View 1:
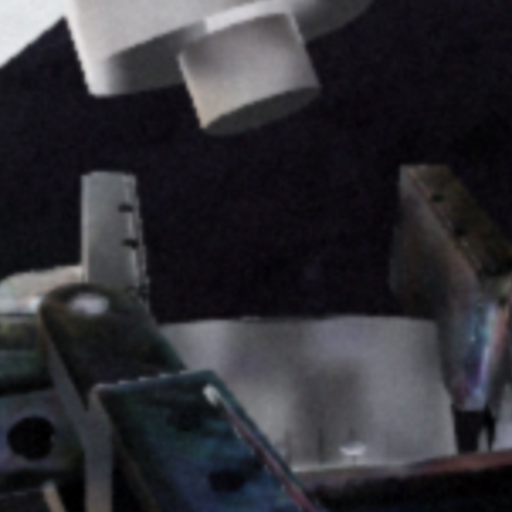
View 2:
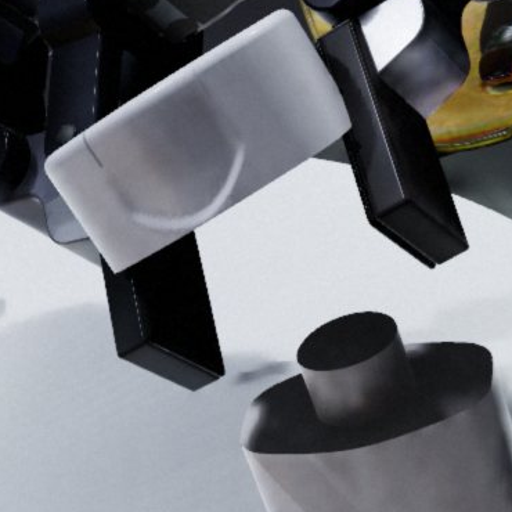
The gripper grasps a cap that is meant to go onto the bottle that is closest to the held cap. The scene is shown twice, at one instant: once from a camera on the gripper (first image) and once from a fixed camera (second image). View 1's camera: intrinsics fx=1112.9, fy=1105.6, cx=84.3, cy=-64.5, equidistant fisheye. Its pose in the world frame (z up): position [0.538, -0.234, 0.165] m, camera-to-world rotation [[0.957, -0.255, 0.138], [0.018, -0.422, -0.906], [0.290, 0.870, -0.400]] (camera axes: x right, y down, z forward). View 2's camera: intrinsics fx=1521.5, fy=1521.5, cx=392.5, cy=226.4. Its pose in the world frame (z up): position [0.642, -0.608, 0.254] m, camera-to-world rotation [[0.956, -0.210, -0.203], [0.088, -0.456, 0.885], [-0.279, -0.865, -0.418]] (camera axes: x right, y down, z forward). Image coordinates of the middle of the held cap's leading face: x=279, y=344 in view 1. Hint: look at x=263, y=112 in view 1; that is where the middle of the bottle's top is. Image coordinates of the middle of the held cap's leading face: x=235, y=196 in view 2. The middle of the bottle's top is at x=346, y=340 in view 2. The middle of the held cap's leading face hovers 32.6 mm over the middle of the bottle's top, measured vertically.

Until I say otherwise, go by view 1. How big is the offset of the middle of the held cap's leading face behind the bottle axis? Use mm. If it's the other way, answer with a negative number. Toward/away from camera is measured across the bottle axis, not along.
3
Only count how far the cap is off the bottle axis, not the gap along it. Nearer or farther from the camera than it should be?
farther
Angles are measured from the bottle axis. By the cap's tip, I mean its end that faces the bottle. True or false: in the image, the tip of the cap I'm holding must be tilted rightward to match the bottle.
False
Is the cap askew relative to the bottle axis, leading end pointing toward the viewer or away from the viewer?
away
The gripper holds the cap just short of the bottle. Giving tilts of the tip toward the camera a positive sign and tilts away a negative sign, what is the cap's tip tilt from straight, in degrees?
-16°
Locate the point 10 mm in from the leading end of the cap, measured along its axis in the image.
x=282, y=412
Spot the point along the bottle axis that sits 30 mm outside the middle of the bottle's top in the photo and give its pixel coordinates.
x=333, y=306
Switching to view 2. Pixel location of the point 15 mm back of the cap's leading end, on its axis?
x=183, y=116
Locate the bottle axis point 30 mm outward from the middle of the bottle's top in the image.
x=292, y=185
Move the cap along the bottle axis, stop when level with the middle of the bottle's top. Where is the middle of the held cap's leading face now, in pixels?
x=298, y=365
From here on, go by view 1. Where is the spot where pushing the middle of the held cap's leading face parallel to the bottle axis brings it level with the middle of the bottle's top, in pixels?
x=207, y=137
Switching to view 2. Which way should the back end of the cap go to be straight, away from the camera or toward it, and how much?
Toward the camera, 17 degrees.
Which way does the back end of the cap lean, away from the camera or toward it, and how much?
Away from the camera, 17 degrees.
